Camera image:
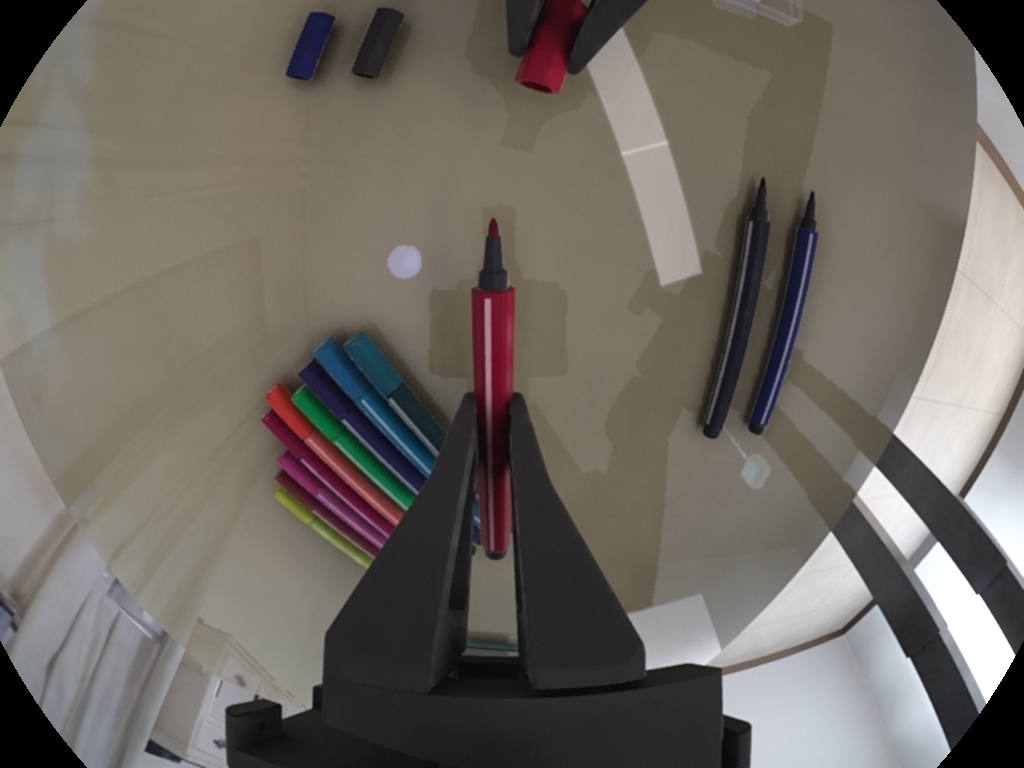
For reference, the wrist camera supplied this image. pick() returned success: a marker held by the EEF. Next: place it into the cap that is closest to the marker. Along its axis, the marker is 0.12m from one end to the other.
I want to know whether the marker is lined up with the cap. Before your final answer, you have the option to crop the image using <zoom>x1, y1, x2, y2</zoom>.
<zoom>280, 0, 630, 350</zoom>
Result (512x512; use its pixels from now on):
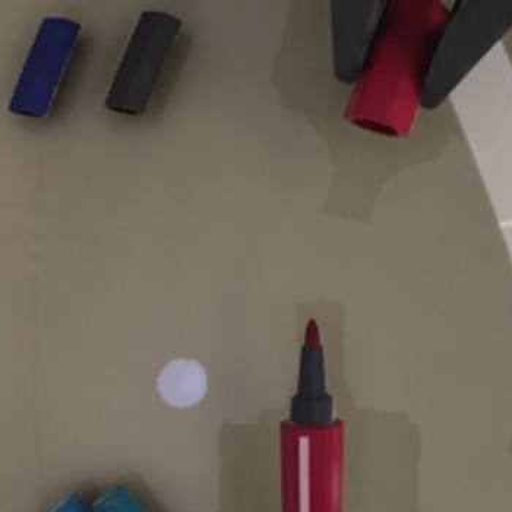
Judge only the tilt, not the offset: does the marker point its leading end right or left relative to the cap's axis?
left
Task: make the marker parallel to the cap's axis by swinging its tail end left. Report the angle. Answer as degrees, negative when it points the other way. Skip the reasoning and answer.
16
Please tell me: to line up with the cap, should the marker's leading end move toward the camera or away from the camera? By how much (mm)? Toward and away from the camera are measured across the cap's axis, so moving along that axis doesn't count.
away, 7.0 mm
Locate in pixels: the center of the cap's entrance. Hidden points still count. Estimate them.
[375, 126]
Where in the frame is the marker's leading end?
[312, 318]
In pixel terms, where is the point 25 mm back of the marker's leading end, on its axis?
[312, 462]
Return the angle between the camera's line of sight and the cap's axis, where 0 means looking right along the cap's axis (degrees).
76°
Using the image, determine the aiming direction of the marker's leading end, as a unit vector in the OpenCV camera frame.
[0.02, -0.88, -0.48]
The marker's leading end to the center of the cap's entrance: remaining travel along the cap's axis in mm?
35.3 mm
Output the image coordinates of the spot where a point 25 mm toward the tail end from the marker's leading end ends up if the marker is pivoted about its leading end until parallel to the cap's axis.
[271, 455]
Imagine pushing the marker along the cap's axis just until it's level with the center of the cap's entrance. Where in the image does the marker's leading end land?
[379, 118]
